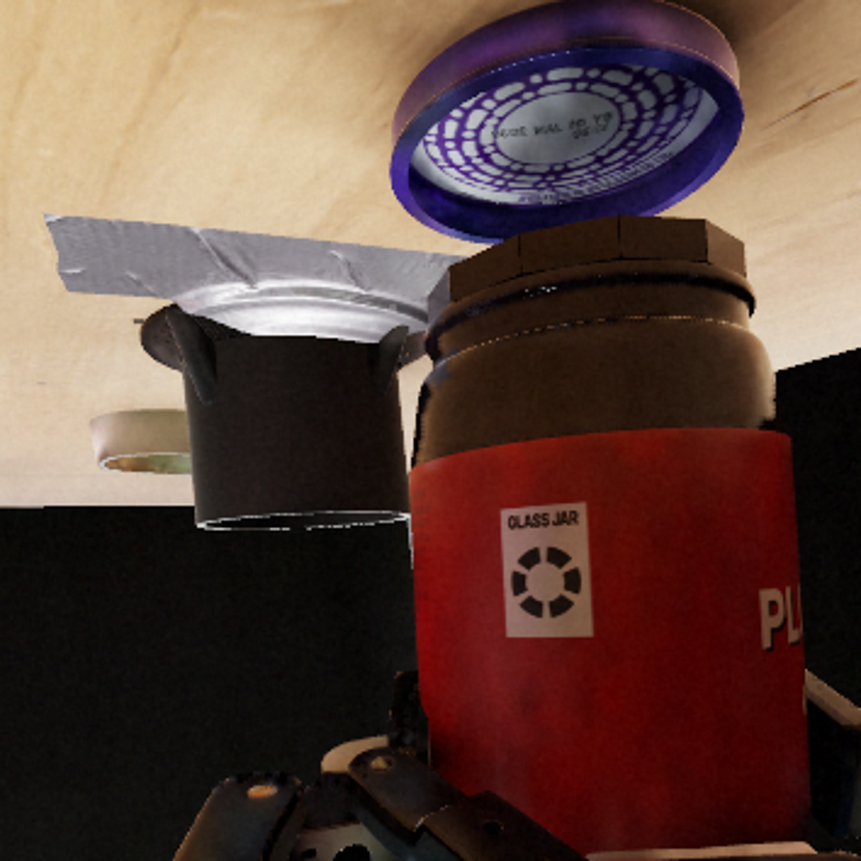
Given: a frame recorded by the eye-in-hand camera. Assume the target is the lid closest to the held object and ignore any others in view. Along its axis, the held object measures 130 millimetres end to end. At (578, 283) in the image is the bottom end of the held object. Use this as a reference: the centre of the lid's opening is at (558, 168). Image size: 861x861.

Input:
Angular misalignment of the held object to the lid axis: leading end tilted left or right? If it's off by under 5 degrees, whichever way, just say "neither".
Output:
neither
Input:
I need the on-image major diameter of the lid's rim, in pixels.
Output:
320 px
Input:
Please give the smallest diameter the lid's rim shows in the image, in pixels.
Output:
163 px
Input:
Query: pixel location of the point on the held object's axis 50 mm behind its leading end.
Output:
(592, 537)
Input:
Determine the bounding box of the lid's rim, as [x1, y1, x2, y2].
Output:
[408, 64, 722, 237]
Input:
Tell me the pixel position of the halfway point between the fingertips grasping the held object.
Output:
(576, 690)
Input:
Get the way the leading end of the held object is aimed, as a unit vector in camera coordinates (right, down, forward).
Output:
[-0.06, -1.00, -0.02]
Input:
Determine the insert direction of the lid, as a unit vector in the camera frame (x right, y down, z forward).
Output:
[-0.06, -1.00, -0.02]
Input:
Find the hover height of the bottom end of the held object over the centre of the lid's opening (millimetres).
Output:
22.9 mm
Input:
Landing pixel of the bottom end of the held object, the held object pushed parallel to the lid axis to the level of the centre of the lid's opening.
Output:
(572, 166)
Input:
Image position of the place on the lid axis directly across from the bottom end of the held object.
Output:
(564, 285)
